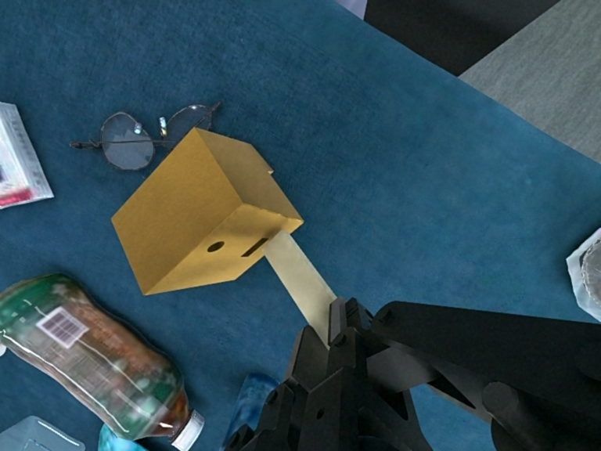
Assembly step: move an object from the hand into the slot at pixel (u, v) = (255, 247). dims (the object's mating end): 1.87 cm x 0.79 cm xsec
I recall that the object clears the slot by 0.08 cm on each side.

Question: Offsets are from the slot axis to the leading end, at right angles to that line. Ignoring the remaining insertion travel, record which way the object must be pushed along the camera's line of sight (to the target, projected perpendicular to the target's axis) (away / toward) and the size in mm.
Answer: Away, 6.4 mm
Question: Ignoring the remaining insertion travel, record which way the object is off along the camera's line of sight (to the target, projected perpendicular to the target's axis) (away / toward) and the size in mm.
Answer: Toward, 6.4 mm
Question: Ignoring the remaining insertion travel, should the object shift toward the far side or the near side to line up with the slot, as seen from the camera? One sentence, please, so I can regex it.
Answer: It should shift toward the far side.
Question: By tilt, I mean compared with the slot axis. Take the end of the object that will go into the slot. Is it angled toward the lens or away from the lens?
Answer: Away from the lens
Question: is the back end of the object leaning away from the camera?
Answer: no
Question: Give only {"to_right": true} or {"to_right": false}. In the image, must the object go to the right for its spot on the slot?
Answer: {"to_right": false}
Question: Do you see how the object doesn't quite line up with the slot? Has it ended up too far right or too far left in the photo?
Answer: It's ended up too far right.
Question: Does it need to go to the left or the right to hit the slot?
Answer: left
